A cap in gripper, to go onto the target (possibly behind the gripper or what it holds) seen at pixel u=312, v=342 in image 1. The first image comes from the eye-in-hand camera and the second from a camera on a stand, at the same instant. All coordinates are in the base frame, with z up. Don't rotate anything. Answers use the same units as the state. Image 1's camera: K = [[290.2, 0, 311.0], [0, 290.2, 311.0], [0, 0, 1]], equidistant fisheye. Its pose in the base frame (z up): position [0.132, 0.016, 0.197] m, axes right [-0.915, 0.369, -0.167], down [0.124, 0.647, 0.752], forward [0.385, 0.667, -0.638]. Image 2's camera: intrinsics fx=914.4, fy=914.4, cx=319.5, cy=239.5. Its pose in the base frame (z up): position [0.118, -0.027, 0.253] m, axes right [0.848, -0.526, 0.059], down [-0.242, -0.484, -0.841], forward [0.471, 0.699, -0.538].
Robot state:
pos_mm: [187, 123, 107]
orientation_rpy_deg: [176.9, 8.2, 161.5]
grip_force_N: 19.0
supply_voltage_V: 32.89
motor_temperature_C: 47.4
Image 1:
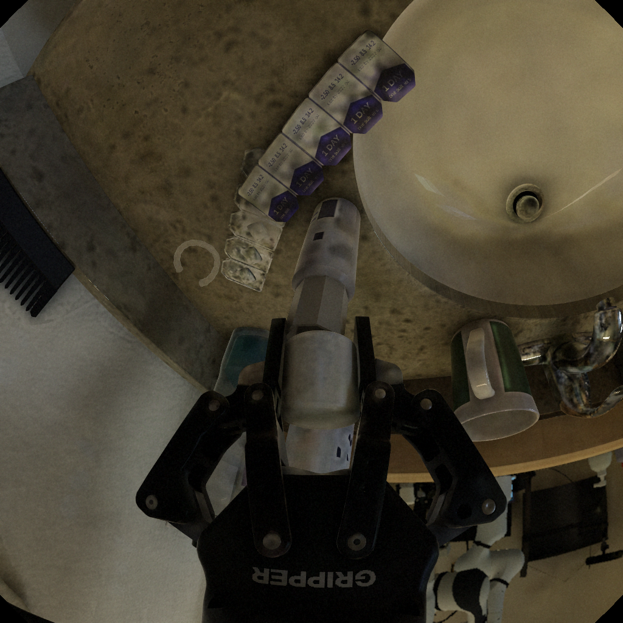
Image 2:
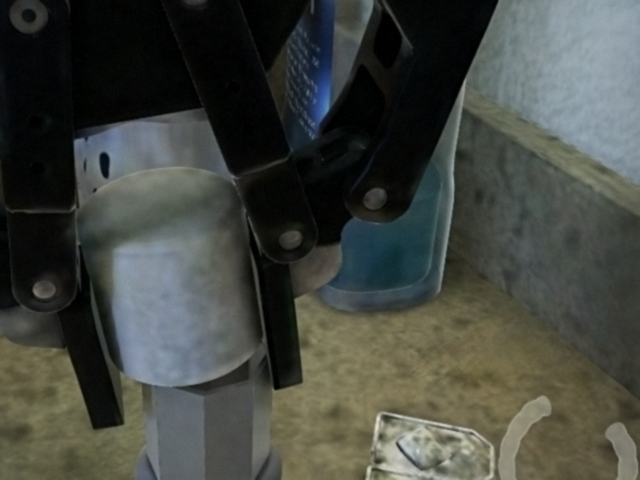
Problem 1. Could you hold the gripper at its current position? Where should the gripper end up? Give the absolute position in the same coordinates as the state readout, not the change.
[187, 123, 107]
